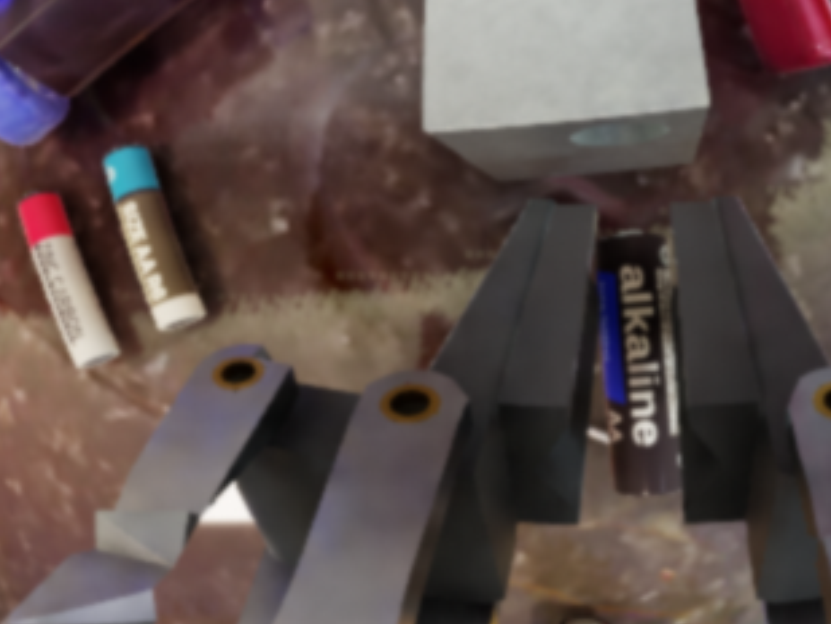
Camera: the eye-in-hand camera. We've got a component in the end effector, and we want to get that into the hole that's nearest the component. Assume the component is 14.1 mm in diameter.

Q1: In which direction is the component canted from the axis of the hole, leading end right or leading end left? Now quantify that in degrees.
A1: Right, 1 degree
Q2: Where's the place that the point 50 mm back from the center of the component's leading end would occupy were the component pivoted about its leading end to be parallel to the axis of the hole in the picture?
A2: (655, 482)
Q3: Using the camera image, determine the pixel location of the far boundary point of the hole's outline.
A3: (620, 145)
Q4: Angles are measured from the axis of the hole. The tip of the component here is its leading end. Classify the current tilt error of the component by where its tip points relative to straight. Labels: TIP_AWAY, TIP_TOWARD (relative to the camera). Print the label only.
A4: TIP_AWAY
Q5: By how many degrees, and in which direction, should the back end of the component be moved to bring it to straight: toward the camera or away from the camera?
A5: 5°, away from the camera
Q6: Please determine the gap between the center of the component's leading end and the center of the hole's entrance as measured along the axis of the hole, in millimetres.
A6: 19.6 mm
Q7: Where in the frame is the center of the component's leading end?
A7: (630, 232)
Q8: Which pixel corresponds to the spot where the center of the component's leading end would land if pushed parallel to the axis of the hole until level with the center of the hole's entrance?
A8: (620, 134)
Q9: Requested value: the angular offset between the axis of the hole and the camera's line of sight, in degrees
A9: 77 degrees
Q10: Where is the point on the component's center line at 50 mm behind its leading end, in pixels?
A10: (652, 488)
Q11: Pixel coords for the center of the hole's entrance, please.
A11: (619, 135)
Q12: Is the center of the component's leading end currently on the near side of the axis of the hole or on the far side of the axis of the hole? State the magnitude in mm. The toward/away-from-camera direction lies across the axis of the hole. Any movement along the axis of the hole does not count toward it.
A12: Can't tell exactly from this view: somewhere between 4.0 mm to the near side and 7.0 mm to the far side. I'd look again from closer, or from another side.
